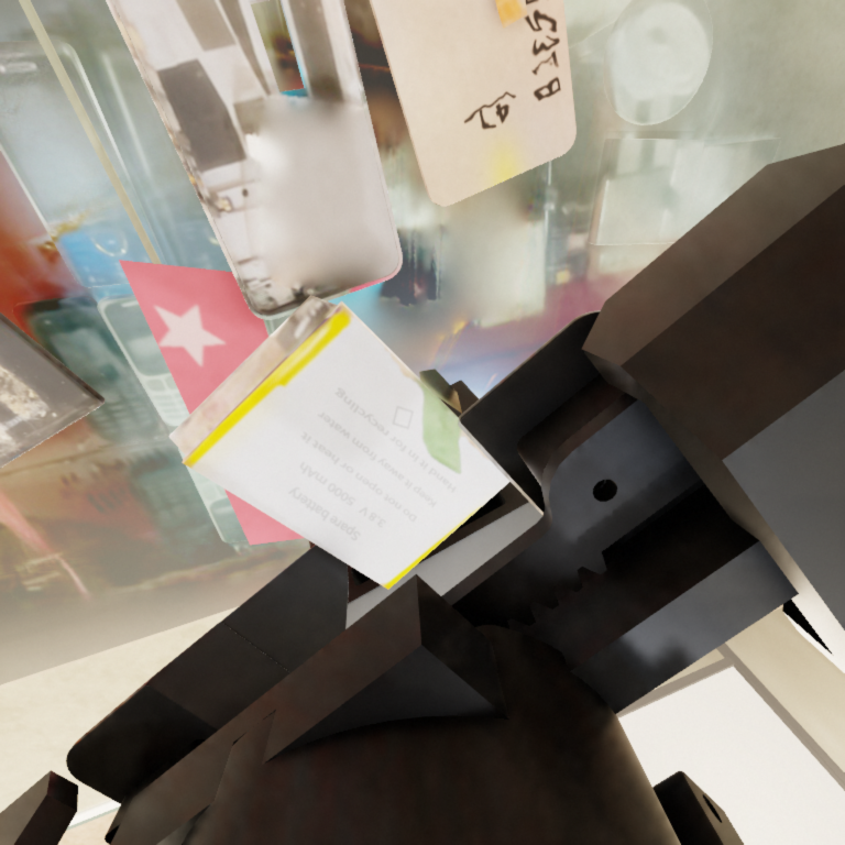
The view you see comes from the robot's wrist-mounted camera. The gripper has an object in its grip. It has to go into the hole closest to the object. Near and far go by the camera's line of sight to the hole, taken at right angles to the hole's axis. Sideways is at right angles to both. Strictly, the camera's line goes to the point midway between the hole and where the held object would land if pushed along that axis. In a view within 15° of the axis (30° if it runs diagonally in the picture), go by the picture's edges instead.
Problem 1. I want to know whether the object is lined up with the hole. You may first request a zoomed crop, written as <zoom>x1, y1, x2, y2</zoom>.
<zoom>190, 160, 670, 640</zoom>
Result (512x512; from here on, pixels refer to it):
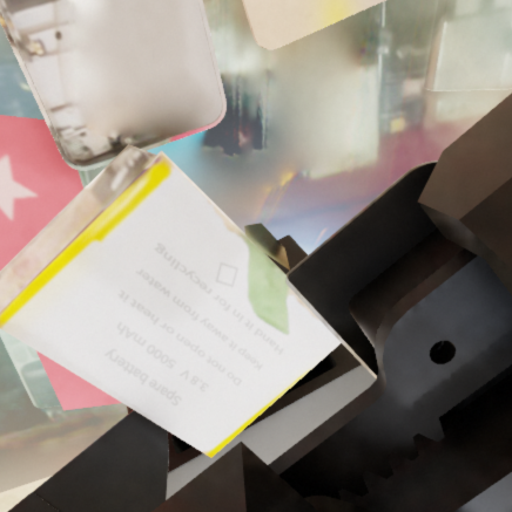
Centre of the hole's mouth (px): [253, 400]
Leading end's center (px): [276, 397]
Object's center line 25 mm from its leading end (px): [227, 358]
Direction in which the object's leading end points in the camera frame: [0.63, 0.59, 0.50]
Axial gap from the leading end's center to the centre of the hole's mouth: 11 mm
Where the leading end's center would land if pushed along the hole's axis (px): [286, 415]
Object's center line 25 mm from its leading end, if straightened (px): [252, 349]
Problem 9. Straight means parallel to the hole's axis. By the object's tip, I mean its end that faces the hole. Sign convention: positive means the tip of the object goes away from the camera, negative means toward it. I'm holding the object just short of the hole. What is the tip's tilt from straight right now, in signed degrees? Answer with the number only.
-7.9
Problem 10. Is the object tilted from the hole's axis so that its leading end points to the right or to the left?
Right
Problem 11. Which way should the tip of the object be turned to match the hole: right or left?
Left
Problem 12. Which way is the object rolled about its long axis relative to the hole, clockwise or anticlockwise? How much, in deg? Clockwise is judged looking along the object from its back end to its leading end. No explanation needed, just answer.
1.5° clockwise
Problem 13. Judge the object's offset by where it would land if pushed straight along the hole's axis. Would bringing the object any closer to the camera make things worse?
Yes
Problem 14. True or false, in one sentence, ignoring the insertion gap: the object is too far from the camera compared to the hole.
False, it is not too far from the camera.
